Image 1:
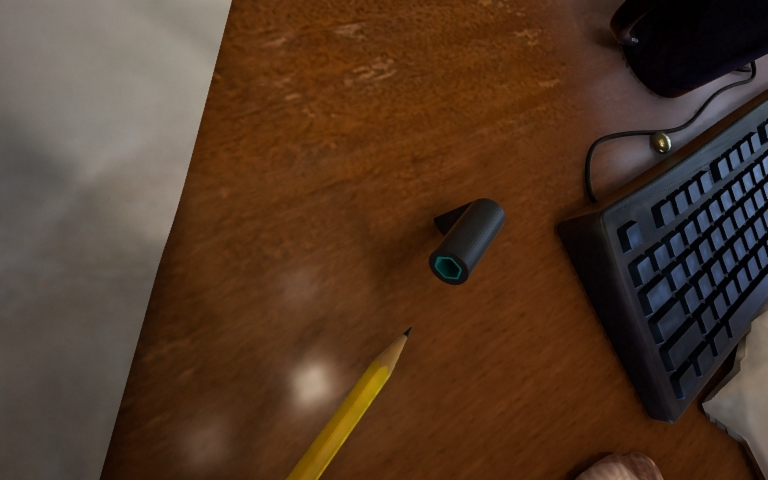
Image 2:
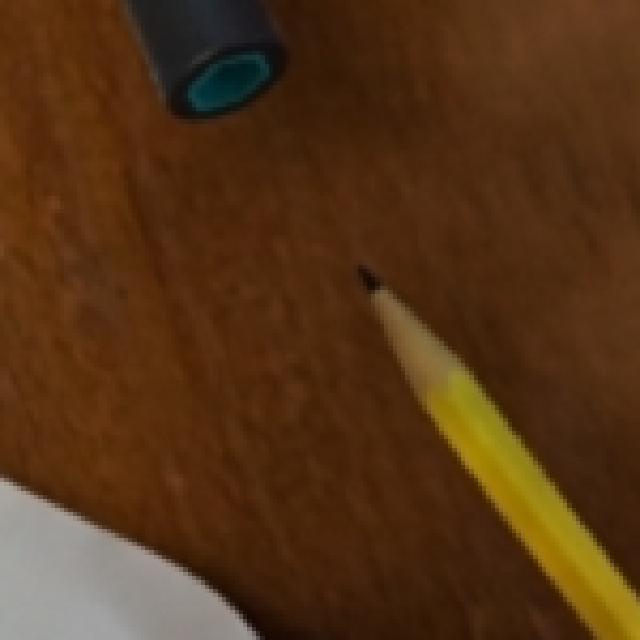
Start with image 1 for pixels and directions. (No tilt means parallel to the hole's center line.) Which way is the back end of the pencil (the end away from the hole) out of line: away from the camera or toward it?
Away from the camera
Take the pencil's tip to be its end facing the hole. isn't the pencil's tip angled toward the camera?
yes
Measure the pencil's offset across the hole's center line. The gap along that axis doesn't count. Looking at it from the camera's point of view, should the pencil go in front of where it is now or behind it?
front
